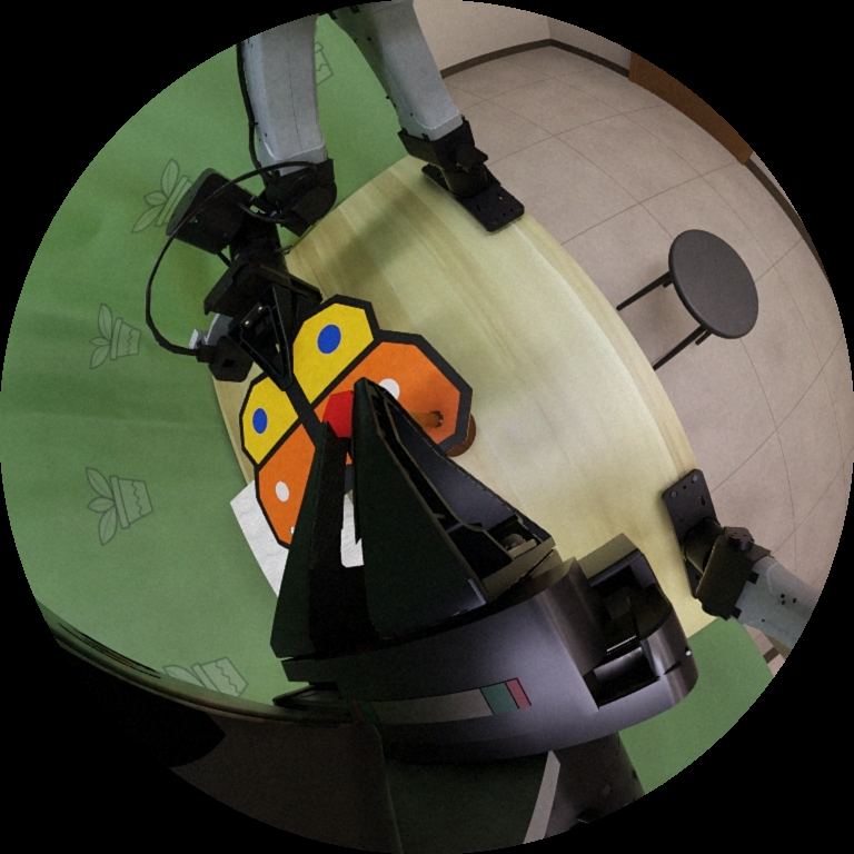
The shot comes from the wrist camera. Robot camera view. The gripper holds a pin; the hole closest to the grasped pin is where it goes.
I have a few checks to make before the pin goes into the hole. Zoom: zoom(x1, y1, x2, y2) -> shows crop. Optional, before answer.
zoom(370, 360, 490, 480)
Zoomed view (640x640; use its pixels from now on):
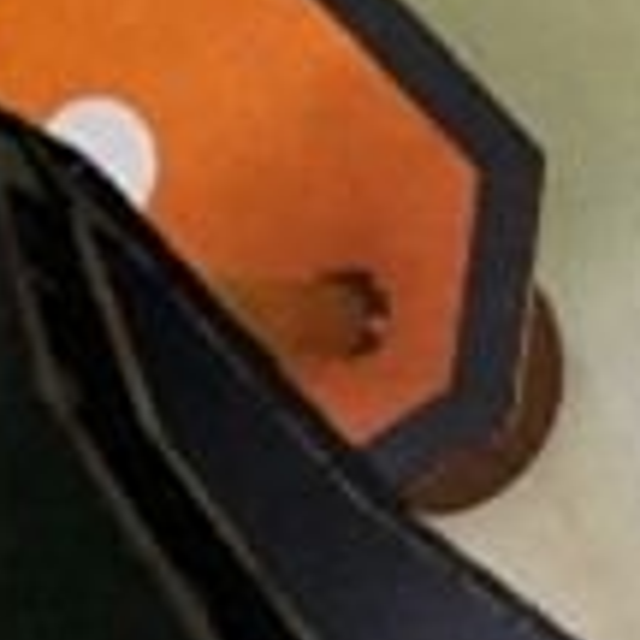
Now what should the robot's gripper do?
Tilt the pin's back end 2.0° down in the image and 3.4° toward the camera, pivoting on its leading end. Shift the pin 0.7 mm toward the camera. Then slide it straight in.
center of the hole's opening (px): [343, 315]
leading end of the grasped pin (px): [335, 320]
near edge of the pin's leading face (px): [370, 319]
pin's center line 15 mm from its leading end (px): [279, 316]
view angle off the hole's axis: 18.0°
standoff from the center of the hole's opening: 0.7 mm
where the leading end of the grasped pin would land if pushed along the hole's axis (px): [337, 320]
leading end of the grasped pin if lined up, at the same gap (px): [341, 315]
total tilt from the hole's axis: 3.9°
